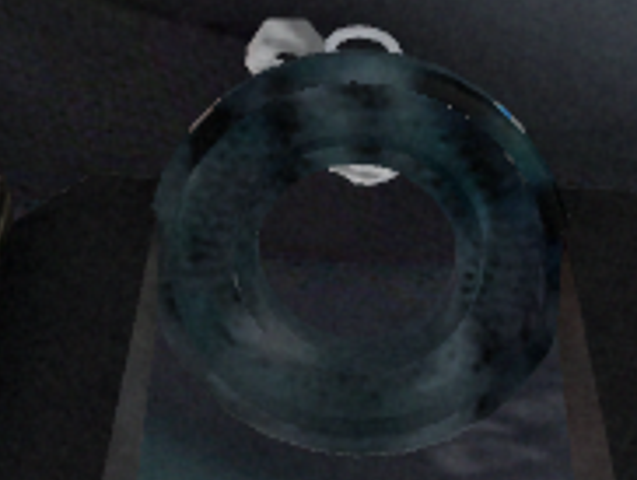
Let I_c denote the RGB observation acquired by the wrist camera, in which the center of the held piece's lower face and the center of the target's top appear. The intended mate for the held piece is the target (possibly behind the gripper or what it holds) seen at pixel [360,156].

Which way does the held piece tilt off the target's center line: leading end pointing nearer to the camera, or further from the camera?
further
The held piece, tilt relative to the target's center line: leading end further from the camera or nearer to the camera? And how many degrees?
26 deg further
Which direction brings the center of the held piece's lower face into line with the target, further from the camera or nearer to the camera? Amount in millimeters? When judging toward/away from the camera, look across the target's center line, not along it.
0.3 mm further
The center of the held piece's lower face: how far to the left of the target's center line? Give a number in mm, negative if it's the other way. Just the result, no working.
0.4
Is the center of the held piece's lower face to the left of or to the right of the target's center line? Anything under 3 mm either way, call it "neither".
neither
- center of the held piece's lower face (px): (356, 245)
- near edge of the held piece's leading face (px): (359, 47)
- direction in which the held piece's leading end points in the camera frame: [0.09, -0.23, 0.97]
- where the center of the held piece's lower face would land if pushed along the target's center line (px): (357, 155)
